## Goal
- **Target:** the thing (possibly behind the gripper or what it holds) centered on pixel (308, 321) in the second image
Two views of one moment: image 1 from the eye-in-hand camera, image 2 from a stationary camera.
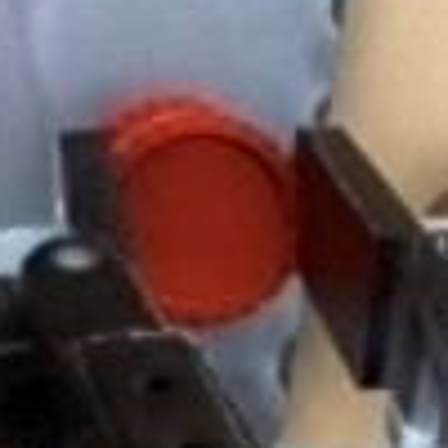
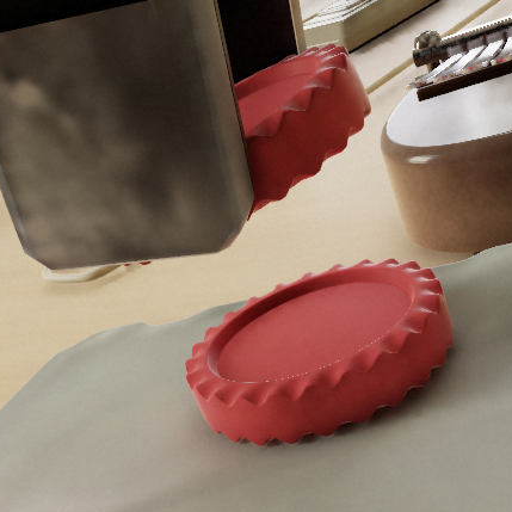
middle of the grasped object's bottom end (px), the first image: (192,215)
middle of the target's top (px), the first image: (173,192)
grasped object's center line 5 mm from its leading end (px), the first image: (198,220)
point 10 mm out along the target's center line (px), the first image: (186,209)
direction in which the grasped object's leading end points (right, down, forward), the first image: [0.02, -0.09, 1.00]
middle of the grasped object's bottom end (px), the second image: (238,180)
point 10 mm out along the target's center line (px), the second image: (278,243)
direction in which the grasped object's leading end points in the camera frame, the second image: [0.47, 0.72, 0.51]
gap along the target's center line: 18.2 mm
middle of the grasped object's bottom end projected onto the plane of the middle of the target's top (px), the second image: (295,327)
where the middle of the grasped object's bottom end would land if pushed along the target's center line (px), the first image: (168,184)
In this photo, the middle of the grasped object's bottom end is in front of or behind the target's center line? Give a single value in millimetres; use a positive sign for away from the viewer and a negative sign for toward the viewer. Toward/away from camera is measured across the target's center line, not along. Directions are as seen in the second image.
-0.4
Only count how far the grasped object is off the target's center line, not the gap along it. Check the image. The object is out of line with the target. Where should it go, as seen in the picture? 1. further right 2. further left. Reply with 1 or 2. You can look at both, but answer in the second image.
1
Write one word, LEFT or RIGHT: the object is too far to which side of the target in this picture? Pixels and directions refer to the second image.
LEFT
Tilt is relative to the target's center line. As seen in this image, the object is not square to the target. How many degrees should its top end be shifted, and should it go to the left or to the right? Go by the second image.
9 degrees, to the right
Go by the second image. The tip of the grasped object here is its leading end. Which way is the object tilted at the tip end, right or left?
Right
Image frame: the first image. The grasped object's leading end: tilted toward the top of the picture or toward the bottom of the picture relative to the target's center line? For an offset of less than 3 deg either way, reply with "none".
down
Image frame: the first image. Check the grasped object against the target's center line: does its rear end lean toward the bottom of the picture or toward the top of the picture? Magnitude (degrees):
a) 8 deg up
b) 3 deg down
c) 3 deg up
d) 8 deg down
a
